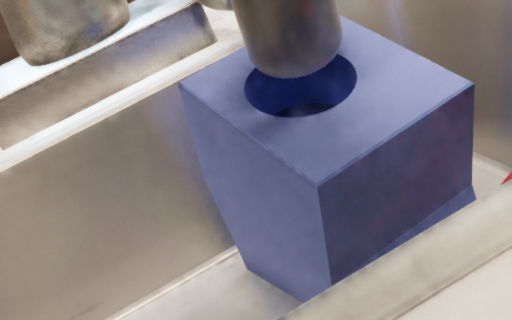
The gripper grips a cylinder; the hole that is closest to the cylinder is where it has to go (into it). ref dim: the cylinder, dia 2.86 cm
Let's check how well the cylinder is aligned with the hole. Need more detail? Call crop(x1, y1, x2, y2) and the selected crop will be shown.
crop(190, 0, 380, 190)
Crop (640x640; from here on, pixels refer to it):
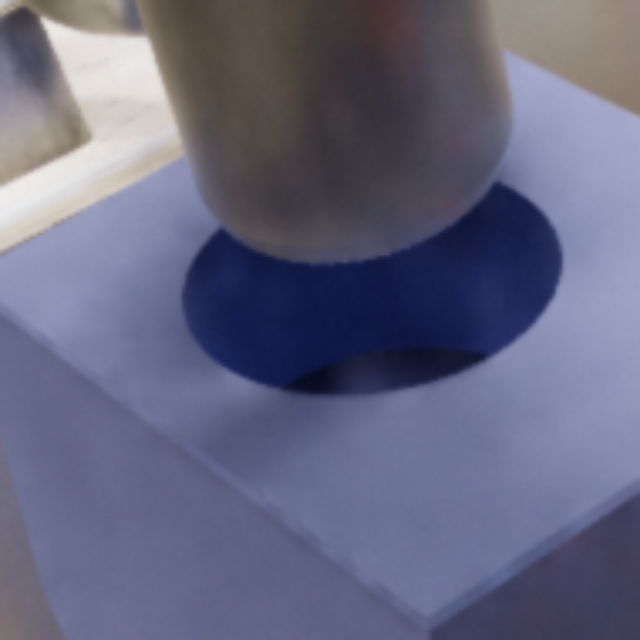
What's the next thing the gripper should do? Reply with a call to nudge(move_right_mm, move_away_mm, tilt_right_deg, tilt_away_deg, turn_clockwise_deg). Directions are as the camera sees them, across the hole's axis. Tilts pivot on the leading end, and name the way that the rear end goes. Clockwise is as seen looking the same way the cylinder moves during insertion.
nudge(-0.4, -10.5, 5, 6, 0)
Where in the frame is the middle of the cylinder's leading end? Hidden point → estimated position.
(357,158)
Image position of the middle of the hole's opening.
(370,274)
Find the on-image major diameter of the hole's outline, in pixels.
383 px
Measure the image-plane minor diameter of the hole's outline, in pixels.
224 px
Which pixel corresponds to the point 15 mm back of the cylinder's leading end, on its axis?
(322,23)
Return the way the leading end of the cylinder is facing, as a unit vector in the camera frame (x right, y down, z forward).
[0.23, 0.65, 0.72]
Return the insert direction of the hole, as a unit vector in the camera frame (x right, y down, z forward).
[0.16, 0.74, 0.65]
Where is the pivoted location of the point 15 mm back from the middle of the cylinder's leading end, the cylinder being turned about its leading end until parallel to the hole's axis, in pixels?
(335,10)
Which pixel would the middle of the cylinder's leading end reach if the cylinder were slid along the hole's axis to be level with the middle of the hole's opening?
(364,205)
